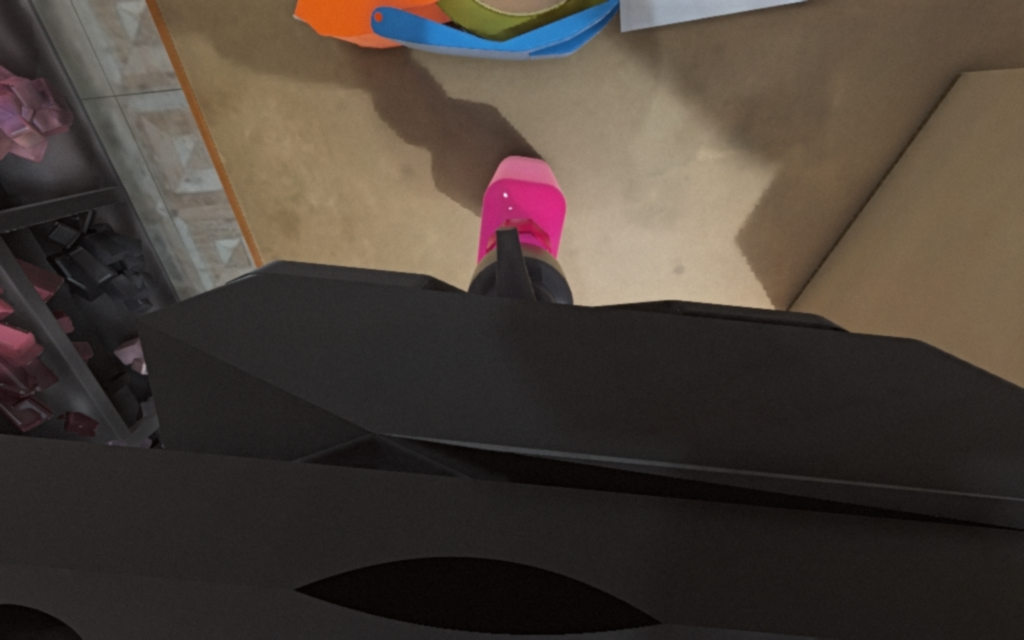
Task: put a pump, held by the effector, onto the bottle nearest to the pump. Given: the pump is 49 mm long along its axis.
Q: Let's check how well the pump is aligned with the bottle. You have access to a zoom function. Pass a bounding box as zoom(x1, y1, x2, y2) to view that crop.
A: zoom(420, 220, 580, 380)
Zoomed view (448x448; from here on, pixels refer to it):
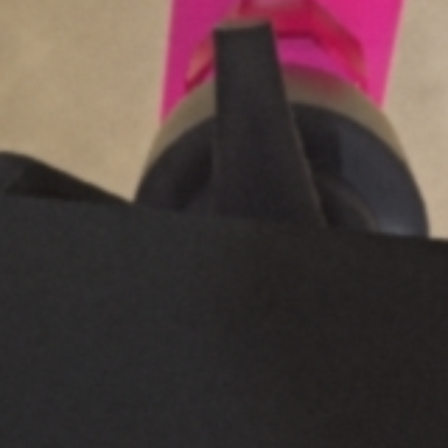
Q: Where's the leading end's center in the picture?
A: [276, 195]
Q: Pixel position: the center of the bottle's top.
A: [277, 119]
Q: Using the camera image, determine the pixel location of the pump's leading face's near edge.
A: [282, 61]
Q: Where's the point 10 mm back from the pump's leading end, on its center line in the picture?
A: [277, 220]
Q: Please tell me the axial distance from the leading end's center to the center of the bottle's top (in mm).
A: 28.5 mm
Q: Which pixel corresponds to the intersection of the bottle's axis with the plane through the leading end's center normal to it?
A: [274, 194]
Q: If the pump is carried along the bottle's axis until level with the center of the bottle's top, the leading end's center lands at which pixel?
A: [279, 119]
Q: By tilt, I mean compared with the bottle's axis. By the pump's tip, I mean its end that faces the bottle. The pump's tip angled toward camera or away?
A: away
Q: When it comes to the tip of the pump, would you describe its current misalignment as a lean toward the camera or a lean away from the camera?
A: Away
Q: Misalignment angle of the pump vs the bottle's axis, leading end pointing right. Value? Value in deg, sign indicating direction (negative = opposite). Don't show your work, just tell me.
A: -1
